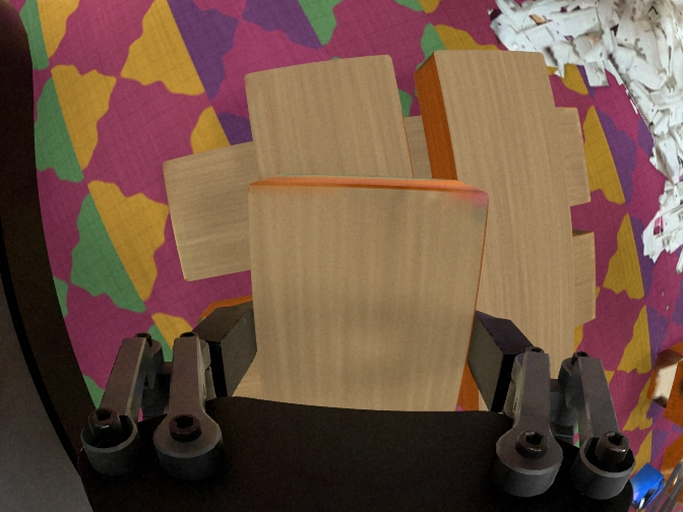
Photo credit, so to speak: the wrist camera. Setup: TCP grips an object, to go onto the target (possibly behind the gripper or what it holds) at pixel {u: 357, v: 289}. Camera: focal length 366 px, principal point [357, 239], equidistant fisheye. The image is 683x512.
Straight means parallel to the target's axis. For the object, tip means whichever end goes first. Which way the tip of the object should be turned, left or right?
It should be turned to the left.
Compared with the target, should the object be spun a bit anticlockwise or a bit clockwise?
anticlockwise
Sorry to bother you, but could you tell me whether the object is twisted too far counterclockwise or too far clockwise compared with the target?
Clockwise
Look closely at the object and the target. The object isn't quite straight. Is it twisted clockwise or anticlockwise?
clockwise
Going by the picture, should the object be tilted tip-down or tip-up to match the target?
tip-down
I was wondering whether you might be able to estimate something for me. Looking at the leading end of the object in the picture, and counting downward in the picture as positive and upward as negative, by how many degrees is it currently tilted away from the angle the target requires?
-8°
